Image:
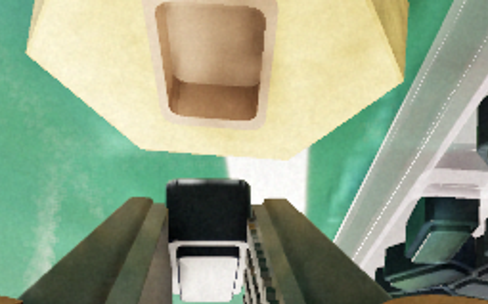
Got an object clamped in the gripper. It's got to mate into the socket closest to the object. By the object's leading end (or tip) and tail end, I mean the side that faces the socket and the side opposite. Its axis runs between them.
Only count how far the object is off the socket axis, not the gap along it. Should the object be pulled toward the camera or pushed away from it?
pulled

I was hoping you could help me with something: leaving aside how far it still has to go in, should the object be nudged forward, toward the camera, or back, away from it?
forward

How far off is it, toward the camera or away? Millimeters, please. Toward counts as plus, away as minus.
-5 mm

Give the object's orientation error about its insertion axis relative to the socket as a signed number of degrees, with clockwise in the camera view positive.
2.5°

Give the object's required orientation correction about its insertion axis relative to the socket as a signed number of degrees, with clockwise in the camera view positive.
-2.5°

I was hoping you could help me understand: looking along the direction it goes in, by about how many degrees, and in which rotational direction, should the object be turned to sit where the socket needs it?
2.5° counterclockwise

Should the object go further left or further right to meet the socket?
left

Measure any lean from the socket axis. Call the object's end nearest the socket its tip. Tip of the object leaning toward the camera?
No

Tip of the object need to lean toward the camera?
Yes

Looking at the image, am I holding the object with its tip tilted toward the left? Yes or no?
Yes
